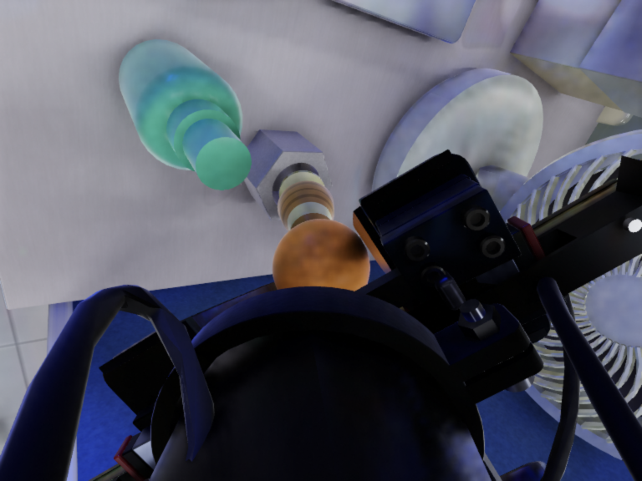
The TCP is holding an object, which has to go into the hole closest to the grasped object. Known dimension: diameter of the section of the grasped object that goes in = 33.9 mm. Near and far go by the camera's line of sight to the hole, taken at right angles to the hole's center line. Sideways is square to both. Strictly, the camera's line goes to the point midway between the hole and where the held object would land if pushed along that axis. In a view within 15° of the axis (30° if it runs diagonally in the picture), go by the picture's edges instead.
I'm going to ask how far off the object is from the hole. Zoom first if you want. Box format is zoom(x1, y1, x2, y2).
zoom(260, 110, 480, 330)
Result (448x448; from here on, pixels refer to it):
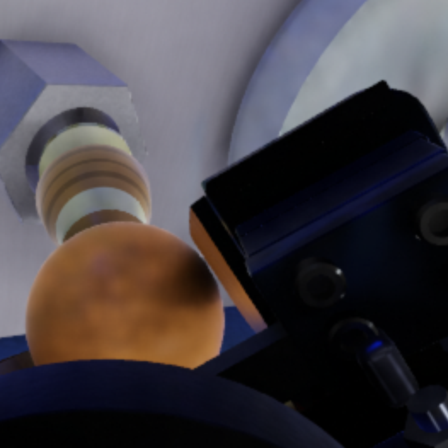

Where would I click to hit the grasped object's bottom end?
(85,167)

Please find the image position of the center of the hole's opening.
(74,157)

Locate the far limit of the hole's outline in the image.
(103,186)

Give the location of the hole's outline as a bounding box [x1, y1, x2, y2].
[24, 107, 121, 204]

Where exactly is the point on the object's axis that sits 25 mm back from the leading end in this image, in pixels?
(95,203)

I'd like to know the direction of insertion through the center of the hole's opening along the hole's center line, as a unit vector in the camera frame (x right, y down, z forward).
[-0.48, -0.54, 0.69]

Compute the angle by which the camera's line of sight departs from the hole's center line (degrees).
37.8

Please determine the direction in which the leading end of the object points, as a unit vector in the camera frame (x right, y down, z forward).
[-0.15, -0.53, 0.83]

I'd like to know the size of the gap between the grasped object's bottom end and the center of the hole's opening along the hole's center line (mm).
7.1

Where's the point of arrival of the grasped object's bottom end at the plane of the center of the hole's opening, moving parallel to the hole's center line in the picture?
(76,157)

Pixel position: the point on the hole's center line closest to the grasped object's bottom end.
(84,167)

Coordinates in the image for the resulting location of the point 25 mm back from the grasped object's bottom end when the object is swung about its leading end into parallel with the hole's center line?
(123,205)

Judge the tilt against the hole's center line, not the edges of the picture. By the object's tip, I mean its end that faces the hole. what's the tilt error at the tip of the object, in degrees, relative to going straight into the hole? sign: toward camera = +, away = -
-16.3°

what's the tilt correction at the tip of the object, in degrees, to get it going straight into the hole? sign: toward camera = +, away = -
+16.3°

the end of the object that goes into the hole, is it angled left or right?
right

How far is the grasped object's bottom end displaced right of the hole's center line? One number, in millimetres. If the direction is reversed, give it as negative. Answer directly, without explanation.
0.4

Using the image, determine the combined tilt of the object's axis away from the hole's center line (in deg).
20.6
